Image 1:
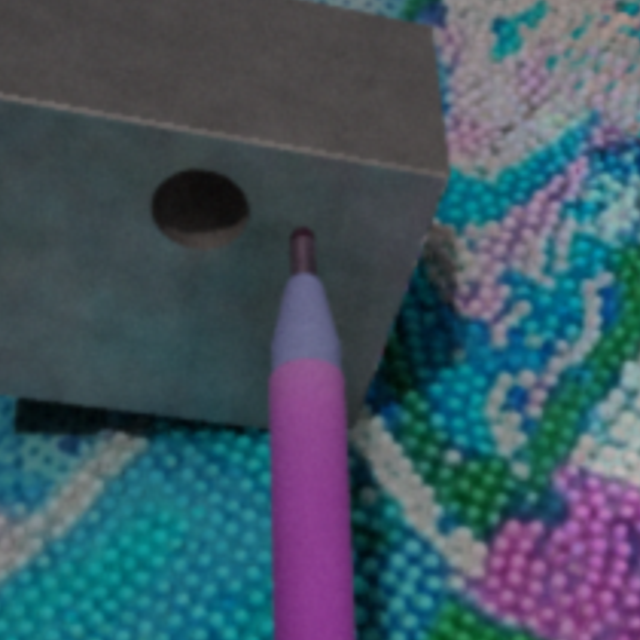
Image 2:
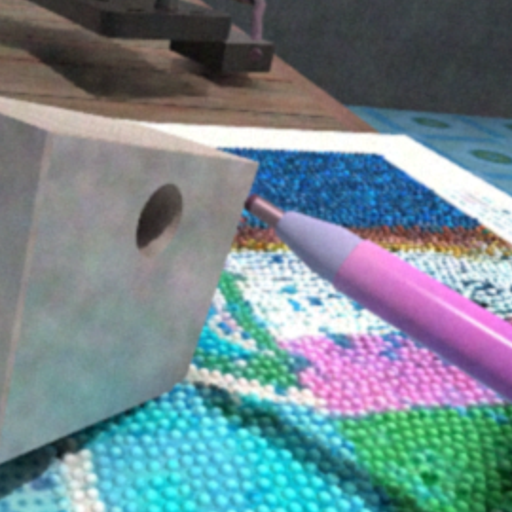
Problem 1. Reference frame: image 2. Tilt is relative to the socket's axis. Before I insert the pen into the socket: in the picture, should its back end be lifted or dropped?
Lifted
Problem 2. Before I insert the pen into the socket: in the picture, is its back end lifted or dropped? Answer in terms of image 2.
Dropped
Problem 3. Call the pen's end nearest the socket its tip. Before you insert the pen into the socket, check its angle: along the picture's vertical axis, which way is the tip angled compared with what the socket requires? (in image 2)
Up
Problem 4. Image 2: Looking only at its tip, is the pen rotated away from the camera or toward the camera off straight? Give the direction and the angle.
Toward the camera, 4°
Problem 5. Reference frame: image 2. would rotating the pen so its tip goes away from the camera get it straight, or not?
yes
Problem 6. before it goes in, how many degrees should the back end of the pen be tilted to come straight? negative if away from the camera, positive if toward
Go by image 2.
+4°
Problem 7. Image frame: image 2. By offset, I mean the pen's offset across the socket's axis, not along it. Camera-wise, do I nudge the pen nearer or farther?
nearer
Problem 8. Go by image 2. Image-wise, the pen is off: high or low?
High
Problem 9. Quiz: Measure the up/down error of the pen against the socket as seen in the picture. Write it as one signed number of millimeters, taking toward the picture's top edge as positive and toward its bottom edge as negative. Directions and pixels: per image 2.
+6.7 mm
